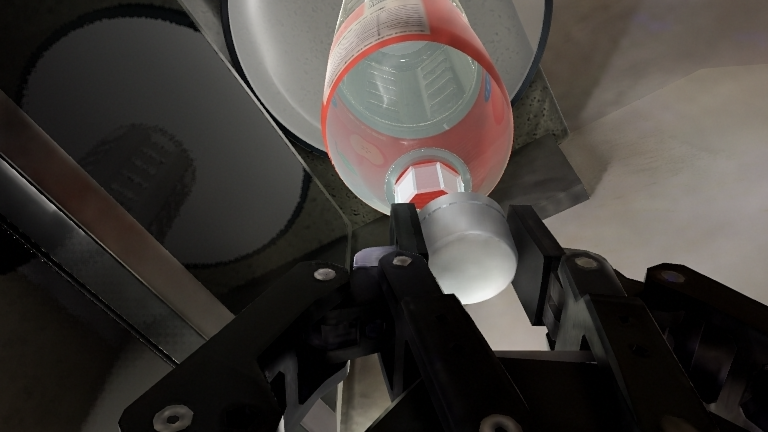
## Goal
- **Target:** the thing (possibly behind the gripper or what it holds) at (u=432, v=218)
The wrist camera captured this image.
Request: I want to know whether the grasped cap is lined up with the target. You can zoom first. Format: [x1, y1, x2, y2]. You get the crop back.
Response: [360, 130, 550, 320]
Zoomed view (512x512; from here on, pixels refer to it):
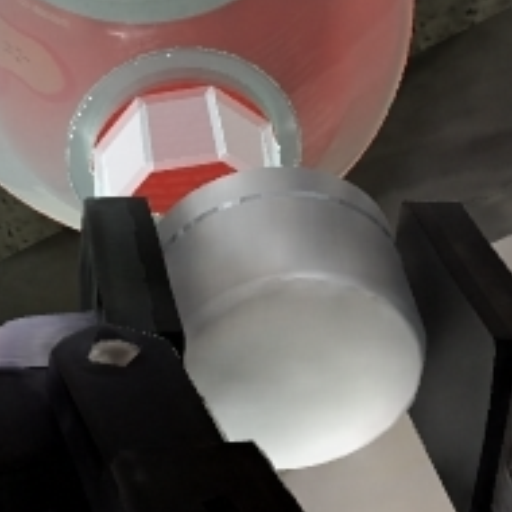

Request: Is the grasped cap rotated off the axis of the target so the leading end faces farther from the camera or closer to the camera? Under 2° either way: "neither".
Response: closer

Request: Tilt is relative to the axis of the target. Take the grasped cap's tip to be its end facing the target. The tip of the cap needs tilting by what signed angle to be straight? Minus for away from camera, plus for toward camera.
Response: -5°

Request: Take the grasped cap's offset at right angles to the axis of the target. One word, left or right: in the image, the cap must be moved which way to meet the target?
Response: left

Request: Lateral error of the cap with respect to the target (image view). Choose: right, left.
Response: Right

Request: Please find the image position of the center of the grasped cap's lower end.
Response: (265, 267)

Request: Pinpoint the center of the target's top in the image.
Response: (196, 238)

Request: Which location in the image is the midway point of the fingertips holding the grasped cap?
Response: (264, 273)

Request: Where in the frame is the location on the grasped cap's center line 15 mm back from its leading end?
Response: (286, 352)

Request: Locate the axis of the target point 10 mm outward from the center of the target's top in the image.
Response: (203, 284)

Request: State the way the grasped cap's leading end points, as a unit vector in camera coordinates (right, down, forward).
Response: [-0.04, -0.62, 0.78]

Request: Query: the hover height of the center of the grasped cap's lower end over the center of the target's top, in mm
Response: 7.0

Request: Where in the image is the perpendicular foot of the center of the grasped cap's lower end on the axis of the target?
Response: (201, 270)

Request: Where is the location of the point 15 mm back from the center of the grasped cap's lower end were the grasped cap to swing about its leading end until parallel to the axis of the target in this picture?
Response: (282, 344)
